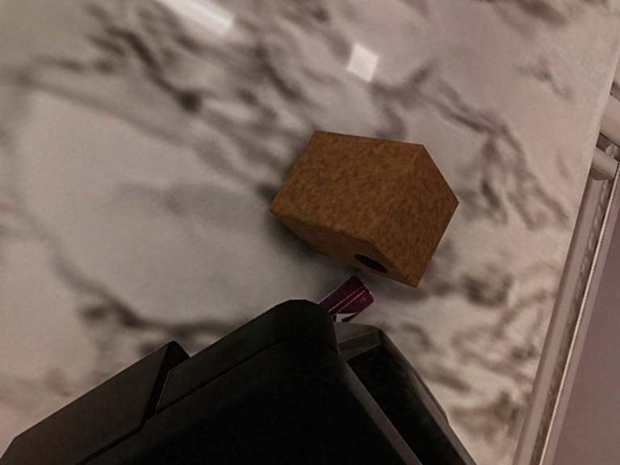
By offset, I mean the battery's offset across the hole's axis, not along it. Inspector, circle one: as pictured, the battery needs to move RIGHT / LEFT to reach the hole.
Left

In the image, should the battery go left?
Yes

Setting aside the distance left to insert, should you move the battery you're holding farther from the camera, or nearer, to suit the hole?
Nearer

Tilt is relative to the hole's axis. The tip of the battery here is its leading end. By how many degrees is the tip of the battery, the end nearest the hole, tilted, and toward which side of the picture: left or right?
23.3° to the right

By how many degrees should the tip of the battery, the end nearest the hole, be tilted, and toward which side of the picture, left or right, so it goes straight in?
23.3° to the left

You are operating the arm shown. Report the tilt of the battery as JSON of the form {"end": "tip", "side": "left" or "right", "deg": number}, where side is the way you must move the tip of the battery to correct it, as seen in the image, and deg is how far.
{"end": "tip", "side": "left", "deg": 23.3}
